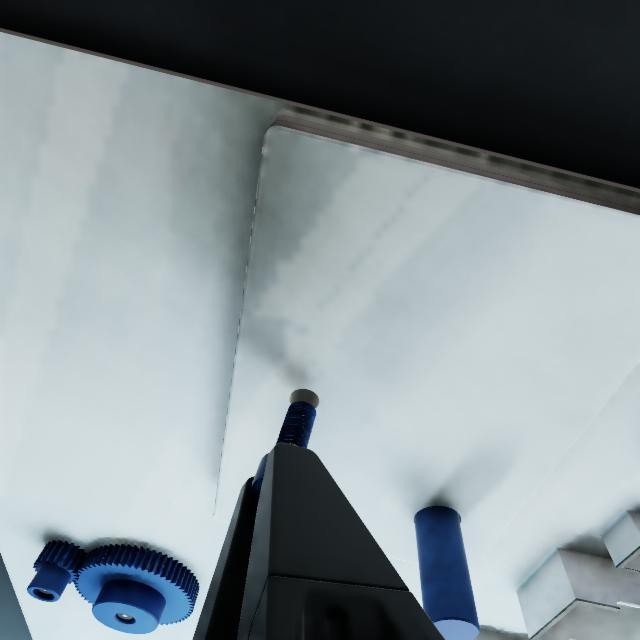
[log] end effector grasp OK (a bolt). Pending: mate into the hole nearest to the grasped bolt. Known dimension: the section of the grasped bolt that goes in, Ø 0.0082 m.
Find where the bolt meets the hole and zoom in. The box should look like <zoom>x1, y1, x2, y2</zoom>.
<zoom>260, 340, 370, 450</zoom>
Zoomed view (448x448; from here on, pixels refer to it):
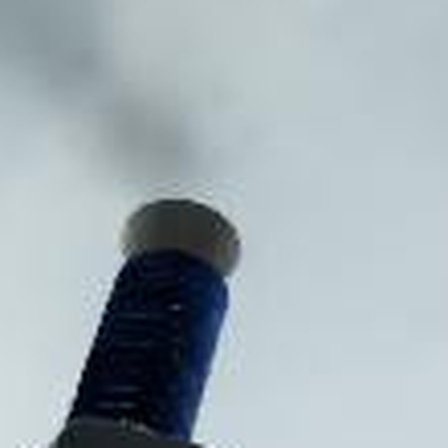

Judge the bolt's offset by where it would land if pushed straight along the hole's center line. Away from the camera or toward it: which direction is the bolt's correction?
Away from the camera.

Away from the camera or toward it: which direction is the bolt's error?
Toward the camera.

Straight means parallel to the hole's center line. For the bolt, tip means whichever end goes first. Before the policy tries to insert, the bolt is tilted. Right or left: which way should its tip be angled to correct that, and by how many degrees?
Left, 6 degrees

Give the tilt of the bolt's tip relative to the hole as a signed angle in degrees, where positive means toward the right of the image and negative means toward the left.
+6°

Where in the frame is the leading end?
(173, 289)

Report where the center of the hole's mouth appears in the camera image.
(179, 245)

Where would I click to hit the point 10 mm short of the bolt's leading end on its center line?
(139, 394)

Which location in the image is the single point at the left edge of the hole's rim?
(120, 235)

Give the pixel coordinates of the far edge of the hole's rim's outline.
(172, 288)

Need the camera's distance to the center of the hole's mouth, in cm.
13.5 cm

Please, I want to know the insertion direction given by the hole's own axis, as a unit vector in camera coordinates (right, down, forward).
[0.09, -0.54, 0.84]

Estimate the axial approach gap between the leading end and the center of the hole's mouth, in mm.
6.8 mm

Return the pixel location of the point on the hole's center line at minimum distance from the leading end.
(168, 312)

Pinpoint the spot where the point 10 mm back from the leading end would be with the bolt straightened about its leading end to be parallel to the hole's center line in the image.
(154, 397)

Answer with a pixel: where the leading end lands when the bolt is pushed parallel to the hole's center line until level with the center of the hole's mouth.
(184, 222)

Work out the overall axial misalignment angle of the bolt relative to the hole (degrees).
6°
